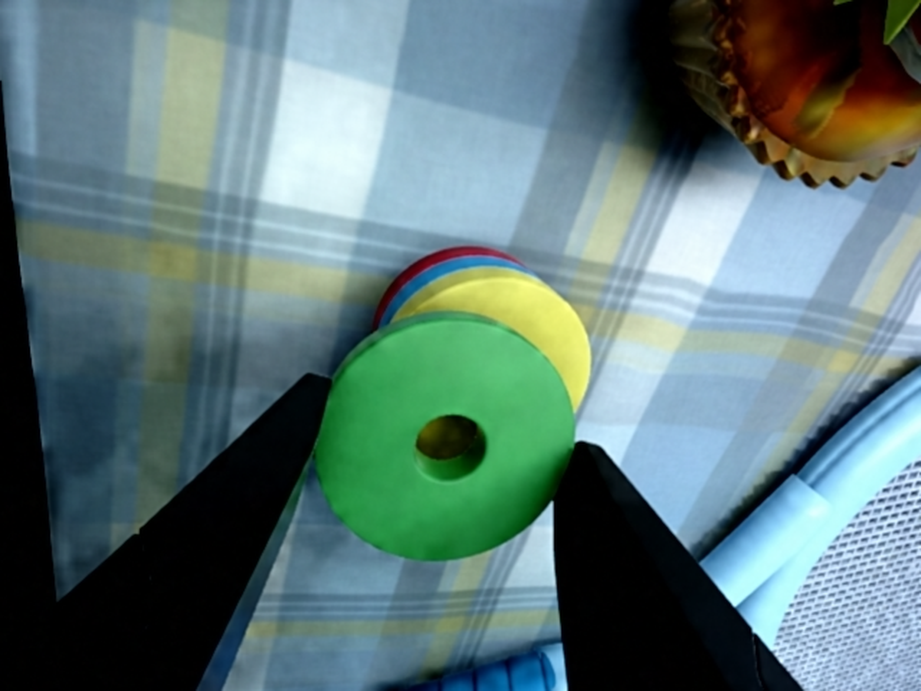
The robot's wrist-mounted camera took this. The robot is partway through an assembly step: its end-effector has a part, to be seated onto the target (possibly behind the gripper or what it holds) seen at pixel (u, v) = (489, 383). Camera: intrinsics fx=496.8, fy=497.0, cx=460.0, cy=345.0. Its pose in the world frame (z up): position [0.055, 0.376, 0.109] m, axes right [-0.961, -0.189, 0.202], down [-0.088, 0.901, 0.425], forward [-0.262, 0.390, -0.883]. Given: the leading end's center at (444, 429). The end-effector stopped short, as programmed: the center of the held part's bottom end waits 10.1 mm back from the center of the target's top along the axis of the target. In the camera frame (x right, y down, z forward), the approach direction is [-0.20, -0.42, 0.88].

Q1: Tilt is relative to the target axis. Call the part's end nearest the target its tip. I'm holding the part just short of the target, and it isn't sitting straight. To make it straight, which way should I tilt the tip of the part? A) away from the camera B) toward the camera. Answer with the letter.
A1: B
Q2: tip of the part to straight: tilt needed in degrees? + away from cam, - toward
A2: -11°
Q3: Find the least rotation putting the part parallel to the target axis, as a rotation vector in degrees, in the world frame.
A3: [-10, -4, 0]
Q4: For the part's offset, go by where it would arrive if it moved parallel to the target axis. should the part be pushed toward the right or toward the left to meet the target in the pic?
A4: toward the right
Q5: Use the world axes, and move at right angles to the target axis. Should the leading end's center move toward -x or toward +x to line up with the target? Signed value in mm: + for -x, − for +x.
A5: 10.2
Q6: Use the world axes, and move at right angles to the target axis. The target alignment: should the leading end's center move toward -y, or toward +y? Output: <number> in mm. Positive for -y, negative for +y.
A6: 4.6
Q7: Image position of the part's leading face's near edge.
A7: (396, 319)
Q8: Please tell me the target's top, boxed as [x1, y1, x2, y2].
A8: [378, 278, 591, 471]
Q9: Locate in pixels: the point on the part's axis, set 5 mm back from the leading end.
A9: (448, 441)
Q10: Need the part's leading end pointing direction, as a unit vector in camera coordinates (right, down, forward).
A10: [-0.17, -0.25, 0.95]
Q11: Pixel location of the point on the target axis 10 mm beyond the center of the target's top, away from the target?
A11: (502, 410)
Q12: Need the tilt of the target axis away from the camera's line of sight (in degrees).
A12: 33°
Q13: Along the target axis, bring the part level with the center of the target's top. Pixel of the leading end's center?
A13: (435, 400)
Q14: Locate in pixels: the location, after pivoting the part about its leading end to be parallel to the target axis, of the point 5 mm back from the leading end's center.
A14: (449, 445)
